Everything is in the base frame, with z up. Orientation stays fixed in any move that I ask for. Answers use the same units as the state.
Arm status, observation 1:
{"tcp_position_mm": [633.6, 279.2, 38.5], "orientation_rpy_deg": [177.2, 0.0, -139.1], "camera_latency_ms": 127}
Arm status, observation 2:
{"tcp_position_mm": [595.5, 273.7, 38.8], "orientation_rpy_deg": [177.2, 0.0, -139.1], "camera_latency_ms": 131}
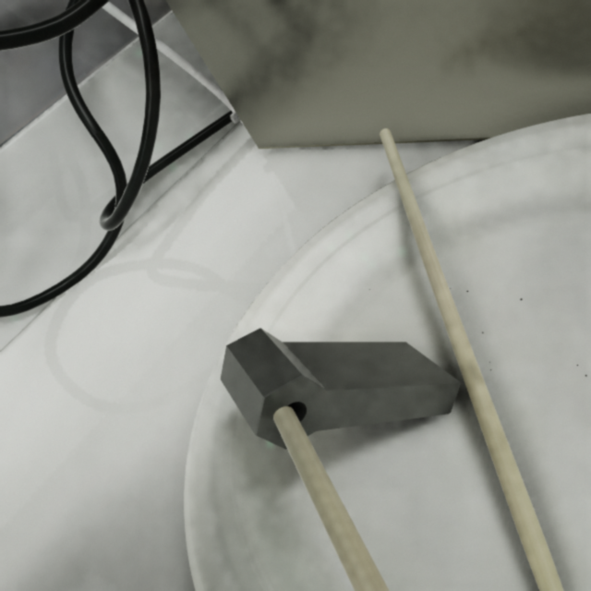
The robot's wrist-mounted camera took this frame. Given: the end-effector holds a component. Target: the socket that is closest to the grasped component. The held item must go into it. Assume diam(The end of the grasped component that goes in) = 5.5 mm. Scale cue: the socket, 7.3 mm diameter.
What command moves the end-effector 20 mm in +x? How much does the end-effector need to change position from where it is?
[20.0, 0.0, 0.0]
